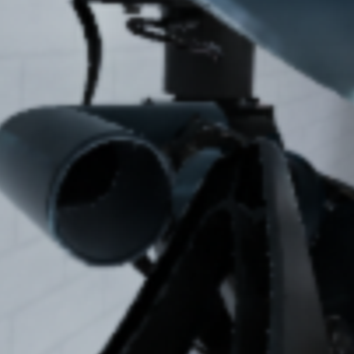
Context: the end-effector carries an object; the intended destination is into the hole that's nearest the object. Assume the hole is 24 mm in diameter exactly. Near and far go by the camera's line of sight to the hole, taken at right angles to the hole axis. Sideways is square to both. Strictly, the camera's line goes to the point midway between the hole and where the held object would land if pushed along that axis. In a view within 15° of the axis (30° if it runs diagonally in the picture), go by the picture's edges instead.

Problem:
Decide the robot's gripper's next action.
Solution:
Swing the object's back end 12° down in the image, pivoting on its leading end. Shift the object 9 mm down in the image and 14 mm toward the camera. Then guide it straight in.
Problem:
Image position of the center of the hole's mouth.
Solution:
[115, 199]
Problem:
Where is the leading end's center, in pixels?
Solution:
[209, 197]
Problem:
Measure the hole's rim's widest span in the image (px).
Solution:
125
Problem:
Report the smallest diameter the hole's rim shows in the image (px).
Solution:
107
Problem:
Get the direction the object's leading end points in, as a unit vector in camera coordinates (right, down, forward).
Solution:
[-0.62, 0.14, 0.77]
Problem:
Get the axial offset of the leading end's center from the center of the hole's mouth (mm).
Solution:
8
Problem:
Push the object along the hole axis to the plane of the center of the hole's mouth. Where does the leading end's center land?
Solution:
[190, 188]
